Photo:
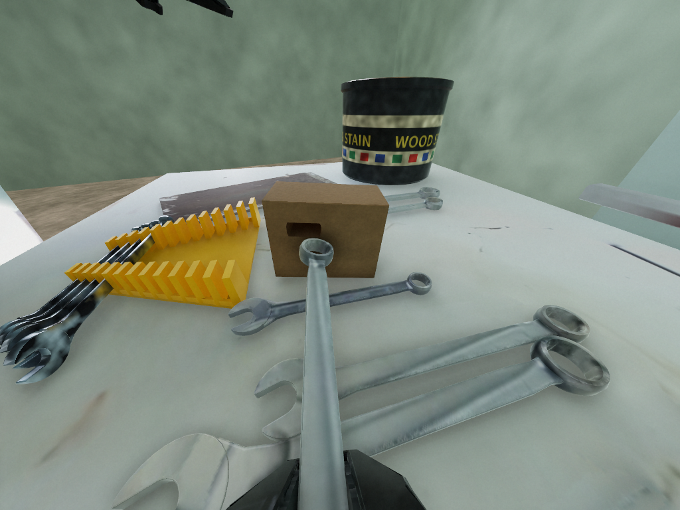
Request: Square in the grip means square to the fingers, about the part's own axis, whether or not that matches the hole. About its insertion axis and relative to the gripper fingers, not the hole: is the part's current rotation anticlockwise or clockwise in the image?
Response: clockwise

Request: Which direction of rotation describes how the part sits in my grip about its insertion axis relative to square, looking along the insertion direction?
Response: Clockwise

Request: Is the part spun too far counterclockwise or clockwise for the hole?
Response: Clockwise

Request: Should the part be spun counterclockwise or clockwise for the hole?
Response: Counterclockwise

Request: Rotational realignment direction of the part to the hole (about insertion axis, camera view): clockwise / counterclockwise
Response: counterclockwise

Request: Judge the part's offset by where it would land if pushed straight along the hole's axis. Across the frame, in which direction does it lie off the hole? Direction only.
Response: right

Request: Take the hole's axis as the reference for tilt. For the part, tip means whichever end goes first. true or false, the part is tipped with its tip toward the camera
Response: false

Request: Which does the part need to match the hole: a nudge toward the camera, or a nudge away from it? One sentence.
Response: It needs a nudge toward the camera.

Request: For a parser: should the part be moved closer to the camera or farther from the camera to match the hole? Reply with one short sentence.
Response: It should be moved closer to the camera.

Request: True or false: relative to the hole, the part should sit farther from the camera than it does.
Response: False

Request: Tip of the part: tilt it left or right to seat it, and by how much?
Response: Right by 4°

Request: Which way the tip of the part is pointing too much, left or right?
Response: It points too much to the left.
